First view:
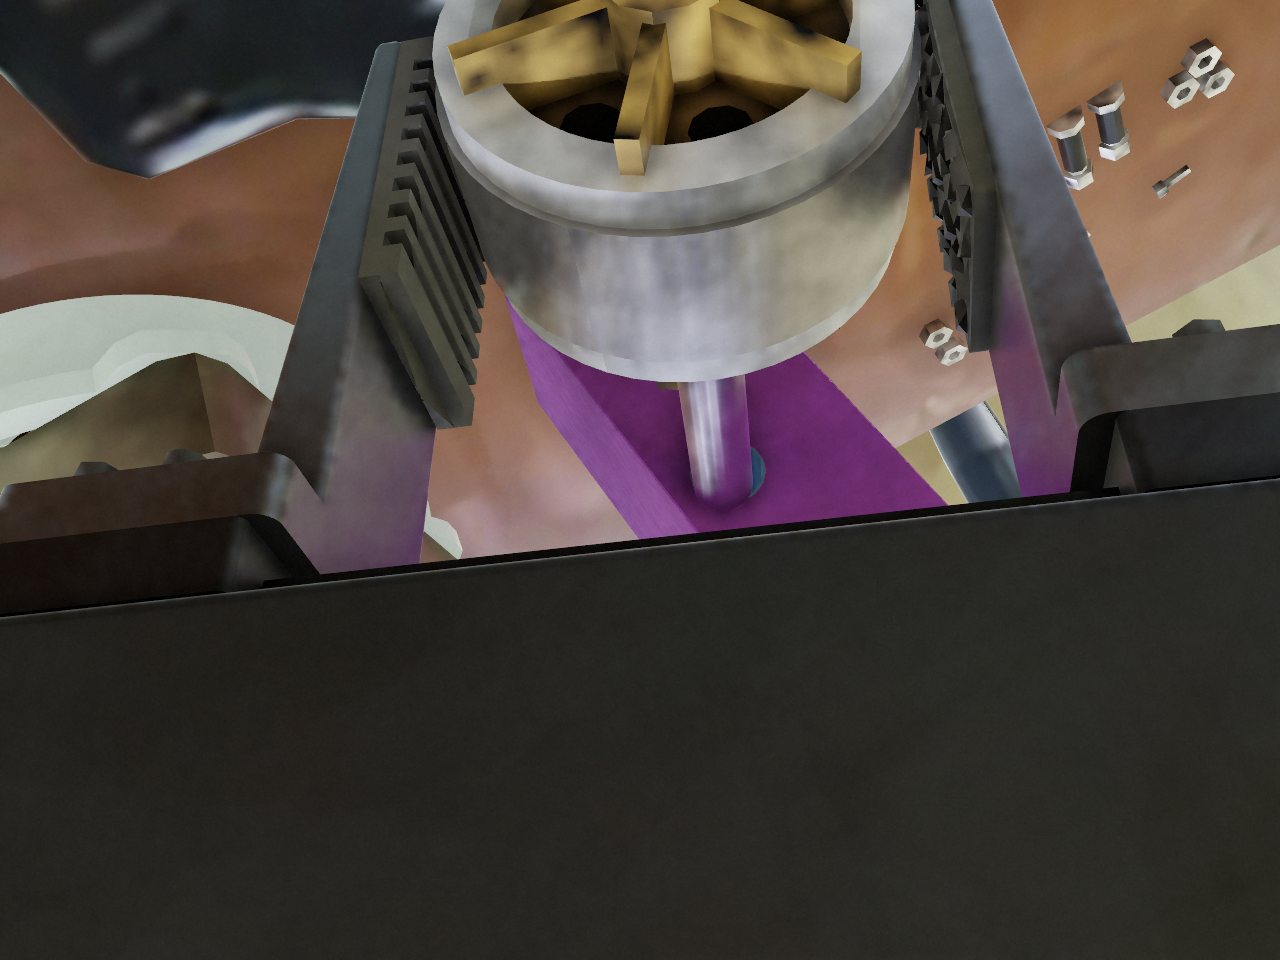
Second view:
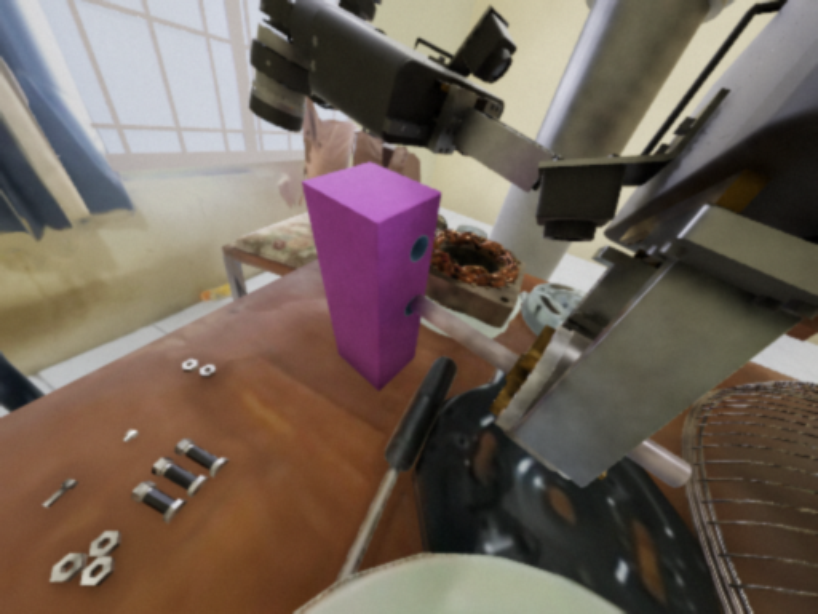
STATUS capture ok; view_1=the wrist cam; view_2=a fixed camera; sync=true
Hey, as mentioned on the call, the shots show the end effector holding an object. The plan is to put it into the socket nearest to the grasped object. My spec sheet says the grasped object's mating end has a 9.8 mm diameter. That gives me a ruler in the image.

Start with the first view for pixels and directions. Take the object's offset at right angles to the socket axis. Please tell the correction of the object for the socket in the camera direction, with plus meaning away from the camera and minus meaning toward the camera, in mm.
+2.8 mm
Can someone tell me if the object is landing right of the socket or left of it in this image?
It's landing left of it.
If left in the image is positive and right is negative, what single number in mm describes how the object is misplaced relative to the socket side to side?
+1.0 mm
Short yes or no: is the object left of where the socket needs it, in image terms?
Yes
